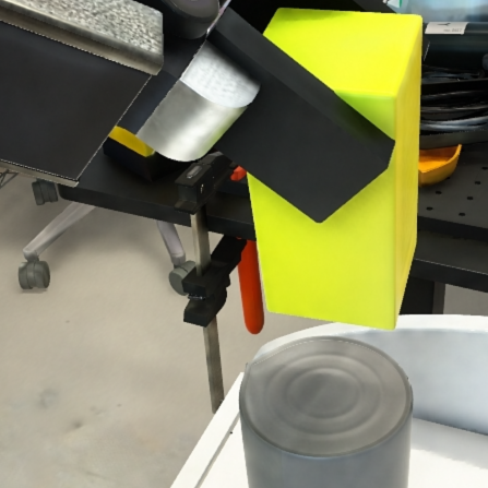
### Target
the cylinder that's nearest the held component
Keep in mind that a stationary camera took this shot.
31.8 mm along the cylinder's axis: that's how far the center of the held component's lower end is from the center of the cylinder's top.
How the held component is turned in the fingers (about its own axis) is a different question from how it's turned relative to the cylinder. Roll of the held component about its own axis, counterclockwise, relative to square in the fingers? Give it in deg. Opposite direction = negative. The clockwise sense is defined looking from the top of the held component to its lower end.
0

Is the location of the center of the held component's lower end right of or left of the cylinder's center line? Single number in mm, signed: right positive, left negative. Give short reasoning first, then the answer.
Lower end at x=343, y=277, cylinder at x=322, y=390
Gap along the axis ≈ 31.8 mm
Pushed straight on, it lands at x=344, y=376
Its miss has a component of 22.4 px right
Scale that way ≈ 3.95 px/mm
Offset = 22.4 / 3.95 = 5.7 mm
Answer: 5.7

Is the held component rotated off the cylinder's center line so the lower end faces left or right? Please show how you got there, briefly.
Lower end at x=343, y=277
50 mm back along its center line: x=333, y=94
If it were straight, that would be at x=341, y=77
The difference has a component of 8.7 px left
At about 5.11 px/mm, that's 8.7 / 5.11 = 1.7 mm
Its top leans asin(1.7 / 50) = 2° that way, so its lower end points right
Answer: Right

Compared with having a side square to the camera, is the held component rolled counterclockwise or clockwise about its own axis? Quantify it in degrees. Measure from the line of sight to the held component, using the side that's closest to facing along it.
15° clockwise

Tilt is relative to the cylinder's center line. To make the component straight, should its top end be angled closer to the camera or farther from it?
It should be angled farther from the camera.

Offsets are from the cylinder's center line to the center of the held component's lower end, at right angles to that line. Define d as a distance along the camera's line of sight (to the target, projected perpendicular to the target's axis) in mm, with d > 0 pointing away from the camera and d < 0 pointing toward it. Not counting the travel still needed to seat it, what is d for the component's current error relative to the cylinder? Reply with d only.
4.9

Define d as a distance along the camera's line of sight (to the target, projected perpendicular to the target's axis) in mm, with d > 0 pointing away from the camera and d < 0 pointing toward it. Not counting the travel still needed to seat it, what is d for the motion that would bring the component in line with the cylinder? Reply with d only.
-4.9

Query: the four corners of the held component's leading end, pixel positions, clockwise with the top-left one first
x=299, y=229, x=416, y=243, x=394, y=332, x=266, y=313

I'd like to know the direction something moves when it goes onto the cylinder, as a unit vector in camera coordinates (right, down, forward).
[0.05, 0.82, 0.57]

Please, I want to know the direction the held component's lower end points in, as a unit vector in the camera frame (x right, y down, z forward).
[0.09, 0.73, 0.68]
